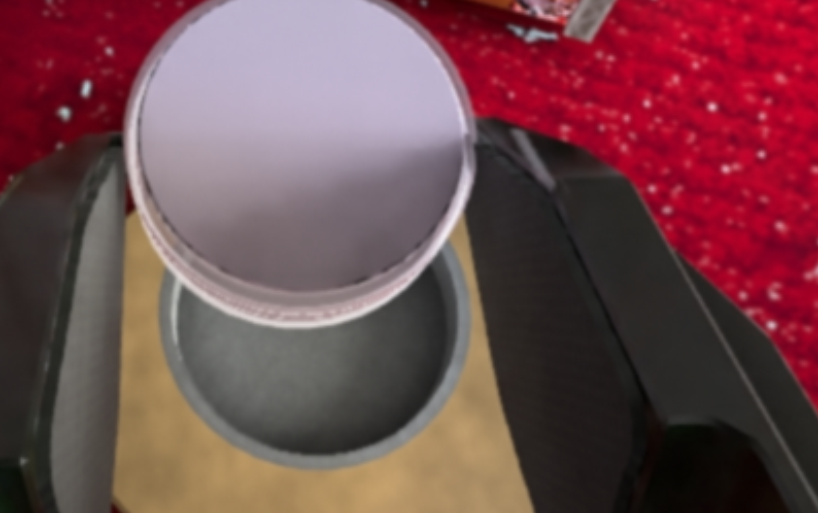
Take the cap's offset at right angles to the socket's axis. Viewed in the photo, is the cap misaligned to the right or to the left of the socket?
Left
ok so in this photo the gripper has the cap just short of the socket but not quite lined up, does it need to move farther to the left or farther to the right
farther to the right
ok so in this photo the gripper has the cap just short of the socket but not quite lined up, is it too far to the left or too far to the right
too far to the left
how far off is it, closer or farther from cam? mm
farther, 9 mm
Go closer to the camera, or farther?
Closer.
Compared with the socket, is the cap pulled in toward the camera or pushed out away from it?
Pushed out
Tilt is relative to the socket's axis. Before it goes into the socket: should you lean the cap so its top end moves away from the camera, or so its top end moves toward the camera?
away
